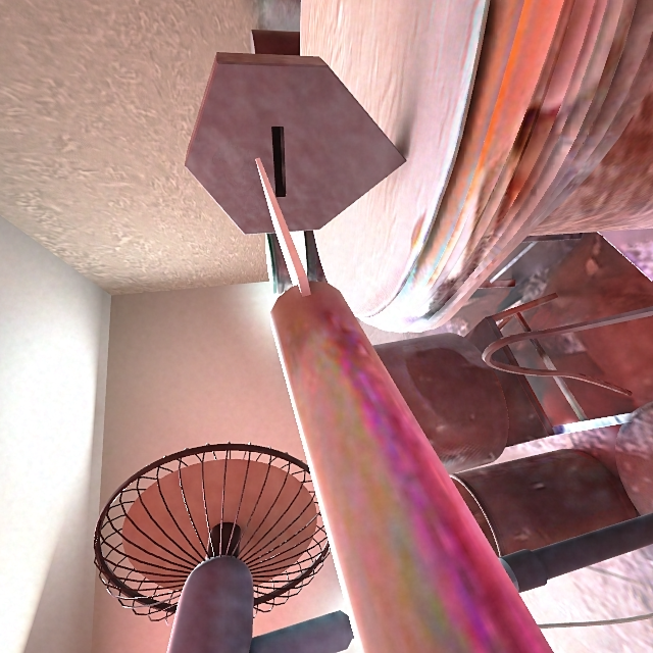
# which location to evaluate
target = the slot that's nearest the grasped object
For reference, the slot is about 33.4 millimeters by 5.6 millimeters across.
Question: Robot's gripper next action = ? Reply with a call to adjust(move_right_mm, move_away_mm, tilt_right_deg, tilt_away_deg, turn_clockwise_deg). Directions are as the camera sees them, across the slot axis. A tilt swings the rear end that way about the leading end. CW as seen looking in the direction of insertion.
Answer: adjust(9.2, -2.9, -4, 7, 10)
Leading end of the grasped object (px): (266, 193)
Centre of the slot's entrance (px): (279, 164)
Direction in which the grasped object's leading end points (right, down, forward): [-0.28, -0.65, 0.71]
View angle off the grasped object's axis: 19°
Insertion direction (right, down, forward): [-0.22, -0.75, 0.62]
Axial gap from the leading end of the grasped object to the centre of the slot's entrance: 20 mm
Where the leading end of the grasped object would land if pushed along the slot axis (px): (263, 174)
